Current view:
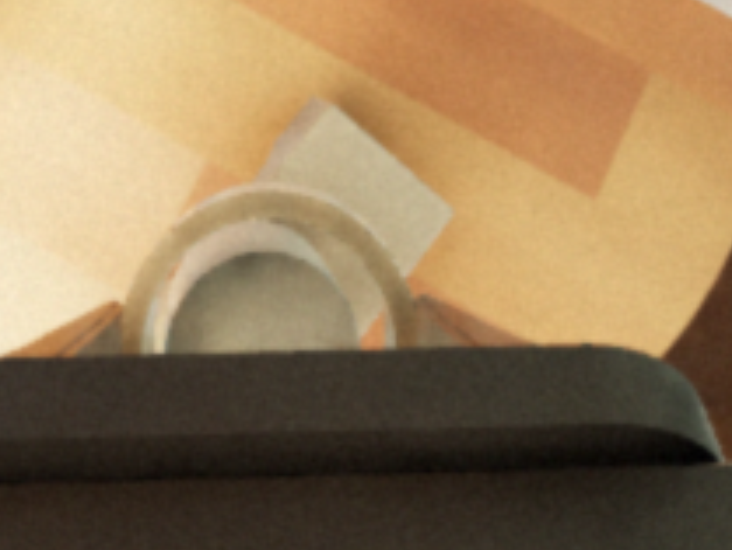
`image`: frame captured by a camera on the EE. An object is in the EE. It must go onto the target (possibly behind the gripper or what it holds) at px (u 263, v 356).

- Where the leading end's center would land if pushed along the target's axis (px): [267, 323]

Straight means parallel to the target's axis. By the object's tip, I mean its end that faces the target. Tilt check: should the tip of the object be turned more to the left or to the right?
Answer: left

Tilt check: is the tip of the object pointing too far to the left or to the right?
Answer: right
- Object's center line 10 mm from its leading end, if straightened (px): [275, 348]
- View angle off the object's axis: 11 degrees
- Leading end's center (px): [269, 329]
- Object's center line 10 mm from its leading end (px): [269, 345]

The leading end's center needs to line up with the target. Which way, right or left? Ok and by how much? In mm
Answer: Left, 0.6 mm

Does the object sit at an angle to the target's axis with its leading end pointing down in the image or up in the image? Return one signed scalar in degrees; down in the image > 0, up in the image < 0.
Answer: +3

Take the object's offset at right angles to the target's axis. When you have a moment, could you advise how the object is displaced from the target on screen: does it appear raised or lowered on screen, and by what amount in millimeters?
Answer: Raised, 4.4 mm
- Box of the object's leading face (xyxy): [129, 181, 409, 487]
